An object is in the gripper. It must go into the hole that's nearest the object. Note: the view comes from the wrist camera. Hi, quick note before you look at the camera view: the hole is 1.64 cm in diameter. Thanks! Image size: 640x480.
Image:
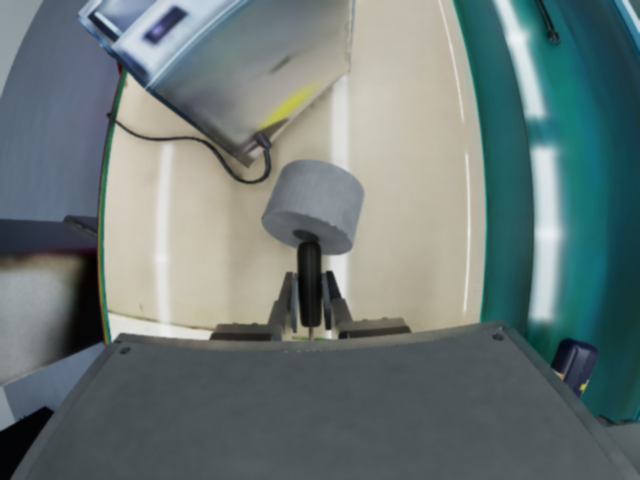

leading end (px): (308, 242)
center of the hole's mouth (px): (306, 236)
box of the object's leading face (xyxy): [298, 240, 319, 243]
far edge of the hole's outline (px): (304, 240)
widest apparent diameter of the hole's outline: 26 px
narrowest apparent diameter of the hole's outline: 10 px
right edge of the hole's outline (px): (318, 240)
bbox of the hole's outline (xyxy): [293, 230, 318, 242]
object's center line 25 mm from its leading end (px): (309, 281)
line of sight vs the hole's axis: 68°
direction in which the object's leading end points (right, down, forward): [-0.03, -0.99, 0.16]
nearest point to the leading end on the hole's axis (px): (304, 240)
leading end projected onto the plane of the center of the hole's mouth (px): (310, 238)
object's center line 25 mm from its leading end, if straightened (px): (297, 279)

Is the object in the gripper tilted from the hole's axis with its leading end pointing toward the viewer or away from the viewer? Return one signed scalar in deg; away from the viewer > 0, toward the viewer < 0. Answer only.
-11

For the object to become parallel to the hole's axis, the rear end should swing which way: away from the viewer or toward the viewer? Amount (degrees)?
11° toward

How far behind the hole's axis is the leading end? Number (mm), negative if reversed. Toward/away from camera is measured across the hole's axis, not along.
2.0

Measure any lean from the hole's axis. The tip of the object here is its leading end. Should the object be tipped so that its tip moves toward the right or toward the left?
Its tip should move toward the right.

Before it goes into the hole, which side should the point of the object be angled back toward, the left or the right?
It should be angled back toward the right.
